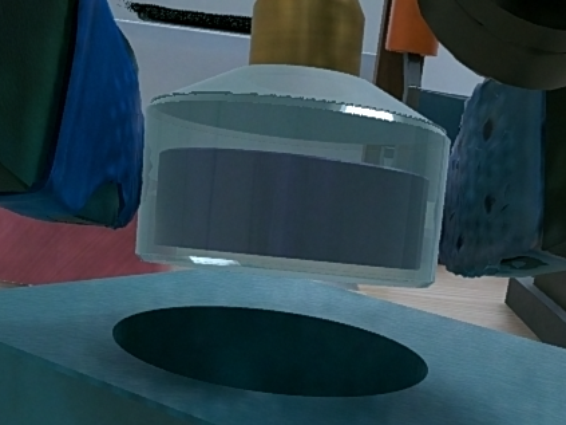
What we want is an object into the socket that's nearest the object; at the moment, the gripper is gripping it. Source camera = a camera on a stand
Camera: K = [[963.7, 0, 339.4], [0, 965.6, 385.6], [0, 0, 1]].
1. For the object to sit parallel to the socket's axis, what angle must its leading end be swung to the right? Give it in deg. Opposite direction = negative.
-2
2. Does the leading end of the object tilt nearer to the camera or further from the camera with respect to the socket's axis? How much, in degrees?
Nearer, 9°
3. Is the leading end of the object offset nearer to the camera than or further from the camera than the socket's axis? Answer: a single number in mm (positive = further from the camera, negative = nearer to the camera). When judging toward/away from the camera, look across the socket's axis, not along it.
5
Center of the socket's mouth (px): (272, 345)
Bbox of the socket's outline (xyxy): [112, 305, 427, 396]
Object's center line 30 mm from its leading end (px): (304, 63)
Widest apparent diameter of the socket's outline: 317 px
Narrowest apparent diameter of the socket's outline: 83 px
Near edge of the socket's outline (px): (266, 392)
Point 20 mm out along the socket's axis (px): (290, 206)
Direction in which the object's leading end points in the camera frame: [-0.10, 0.99, 0.13]
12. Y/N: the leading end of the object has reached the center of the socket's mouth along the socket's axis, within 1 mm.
No
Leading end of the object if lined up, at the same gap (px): (280, 280)
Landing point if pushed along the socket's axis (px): (278, 336)
